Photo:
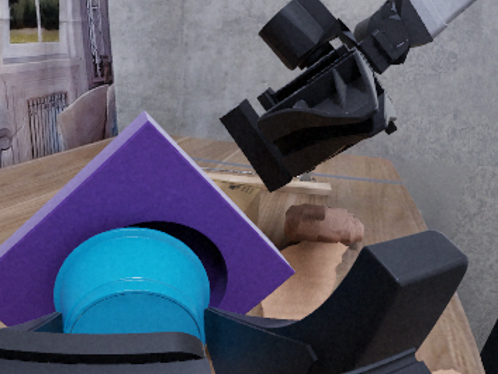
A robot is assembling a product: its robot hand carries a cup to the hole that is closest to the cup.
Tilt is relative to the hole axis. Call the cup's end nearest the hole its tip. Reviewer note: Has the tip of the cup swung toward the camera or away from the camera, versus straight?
The tip has swung 7.0° away from the camera.
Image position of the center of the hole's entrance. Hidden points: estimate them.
(153, 287)
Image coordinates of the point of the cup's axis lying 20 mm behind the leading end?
(133, 319)
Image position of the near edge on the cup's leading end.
(125, 227)
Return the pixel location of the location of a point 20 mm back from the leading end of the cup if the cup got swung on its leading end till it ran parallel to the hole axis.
(132, 323)
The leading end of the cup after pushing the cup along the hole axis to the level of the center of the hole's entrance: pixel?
(131, 288)
